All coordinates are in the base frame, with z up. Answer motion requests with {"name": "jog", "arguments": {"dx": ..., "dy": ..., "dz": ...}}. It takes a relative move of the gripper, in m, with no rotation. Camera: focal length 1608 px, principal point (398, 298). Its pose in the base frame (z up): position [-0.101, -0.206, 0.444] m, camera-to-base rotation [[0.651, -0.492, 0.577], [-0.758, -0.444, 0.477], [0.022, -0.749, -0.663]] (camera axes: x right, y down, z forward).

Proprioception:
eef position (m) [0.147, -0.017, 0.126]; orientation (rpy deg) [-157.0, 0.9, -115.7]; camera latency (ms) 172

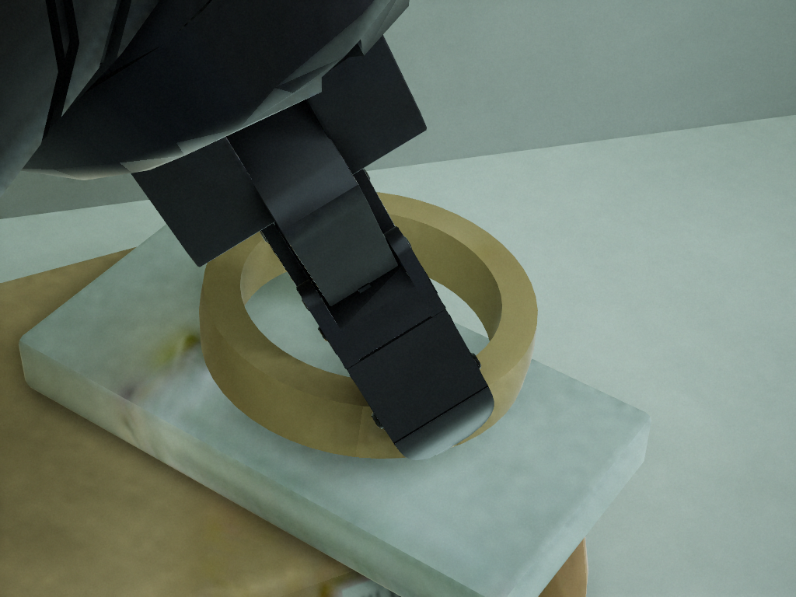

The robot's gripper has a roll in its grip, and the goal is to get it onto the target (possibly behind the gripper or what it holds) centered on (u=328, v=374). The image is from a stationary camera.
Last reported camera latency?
172 ms
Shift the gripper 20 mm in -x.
{"name": "jog", "arguments": {"dx": -0.020, "dy": 0.000, "dz": 0.000}}
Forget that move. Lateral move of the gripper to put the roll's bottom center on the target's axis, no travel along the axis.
{"name": "jog", "arguments": {"dx": 0.002, "dy": 0.017, "dz": 0.000}}
